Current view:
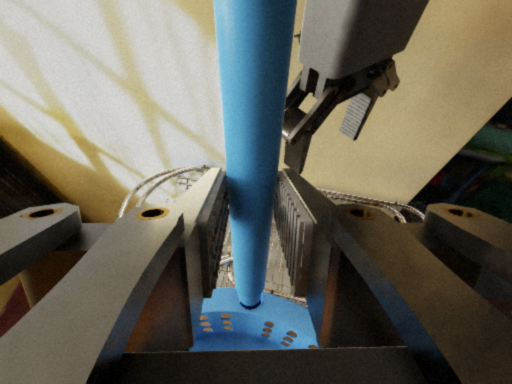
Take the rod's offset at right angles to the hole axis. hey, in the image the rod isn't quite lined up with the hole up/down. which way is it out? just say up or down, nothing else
down

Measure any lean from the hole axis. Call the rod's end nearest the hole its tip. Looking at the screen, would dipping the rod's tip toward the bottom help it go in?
No

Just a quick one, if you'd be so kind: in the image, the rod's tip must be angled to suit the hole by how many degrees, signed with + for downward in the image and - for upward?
-9°

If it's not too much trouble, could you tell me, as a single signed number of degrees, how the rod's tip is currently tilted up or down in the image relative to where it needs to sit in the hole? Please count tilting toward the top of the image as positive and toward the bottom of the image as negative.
-9°
